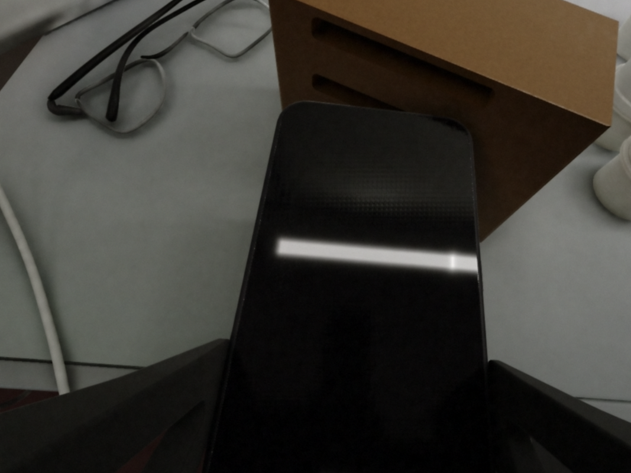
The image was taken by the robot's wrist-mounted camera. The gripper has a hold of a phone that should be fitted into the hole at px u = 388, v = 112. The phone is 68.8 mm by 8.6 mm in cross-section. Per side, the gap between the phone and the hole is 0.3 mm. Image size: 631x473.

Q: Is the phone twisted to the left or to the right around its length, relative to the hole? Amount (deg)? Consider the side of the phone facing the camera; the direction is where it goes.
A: left, 1°
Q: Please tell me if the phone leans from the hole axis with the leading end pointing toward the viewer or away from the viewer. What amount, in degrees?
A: toward, 1°
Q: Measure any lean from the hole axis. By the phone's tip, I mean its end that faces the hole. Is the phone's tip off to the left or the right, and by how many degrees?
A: The left, 20°
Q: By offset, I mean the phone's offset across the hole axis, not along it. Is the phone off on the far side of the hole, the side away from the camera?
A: No
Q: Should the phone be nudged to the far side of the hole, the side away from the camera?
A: Yes
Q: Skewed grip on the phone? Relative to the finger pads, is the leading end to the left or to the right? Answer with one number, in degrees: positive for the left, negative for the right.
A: 0
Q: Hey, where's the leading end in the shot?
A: [378, 113]
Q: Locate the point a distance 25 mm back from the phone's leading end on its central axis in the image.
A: [373, 174]
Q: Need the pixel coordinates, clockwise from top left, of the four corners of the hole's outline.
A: [311, 71], [471, 138], [462, 152], [312, 88]
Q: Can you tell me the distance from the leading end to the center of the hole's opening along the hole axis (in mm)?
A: 14 mm
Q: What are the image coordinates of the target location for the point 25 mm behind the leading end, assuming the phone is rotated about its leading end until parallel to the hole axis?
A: [349, 164]
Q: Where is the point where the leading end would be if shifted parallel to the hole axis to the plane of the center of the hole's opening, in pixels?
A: [391, 89]
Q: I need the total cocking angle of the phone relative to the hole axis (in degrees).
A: 20°
